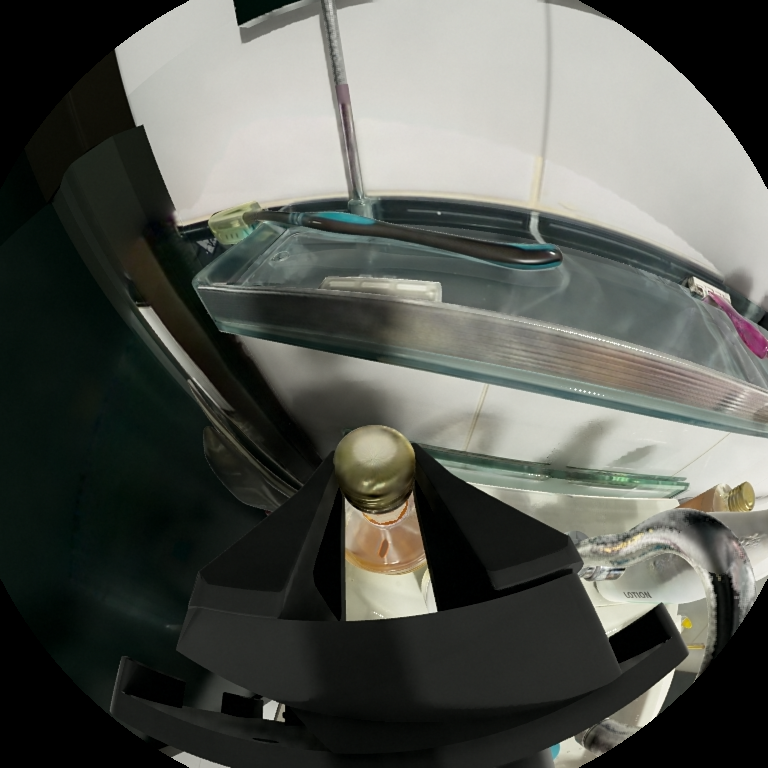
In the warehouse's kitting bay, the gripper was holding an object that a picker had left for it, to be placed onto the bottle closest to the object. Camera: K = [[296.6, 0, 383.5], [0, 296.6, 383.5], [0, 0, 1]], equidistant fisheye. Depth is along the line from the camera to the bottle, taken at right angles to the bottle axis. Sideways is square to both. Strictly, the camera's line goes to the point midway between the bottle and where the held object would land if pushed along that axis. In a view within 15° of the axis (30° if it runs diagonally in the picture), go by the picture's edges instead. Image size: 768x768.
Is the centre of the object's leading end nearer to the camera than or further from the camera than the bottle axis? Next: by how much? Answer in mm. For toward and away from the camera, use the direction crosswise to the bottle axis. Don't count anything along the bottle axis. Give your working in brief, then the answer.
Leading end at (377, 479), bottle at (381, 495)
Gap along the axis ≈ 32.4 mm
Pushed straight on, it lands at (385, 499)
Its miss has a component of 5.2 px nearer to the camera
Scale that way ≈ 1.94 px/mm
Offset = 5.2 / 1.94 = 2.7 mm
Final answer: 2.7 mm nearer
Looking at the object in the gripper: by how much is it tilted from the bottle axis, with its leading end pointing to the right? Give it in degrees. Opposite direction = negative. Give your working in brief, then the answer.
Leading end at (377, 479)
10 mm back along its center line: (376, 469)
If it were straight, that would be at (373, 470)
The difference has a component of 2.7 px to the right
At about 2.8 px/mm, that's 2.7 / 2.8 = 1.0 mm
Its tail end leans asin(1.0 / 10) = 6° that way, so its leading end points to the left
Final answer: -6
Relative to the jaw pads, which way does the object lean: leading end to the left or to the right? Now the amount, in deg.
0°
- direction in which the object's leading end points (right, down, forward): [0.01, 0.64, 0.77]
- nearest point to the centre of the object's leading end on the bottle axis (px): (372, 474)
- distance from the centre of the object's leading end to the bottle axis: 2.9 mm
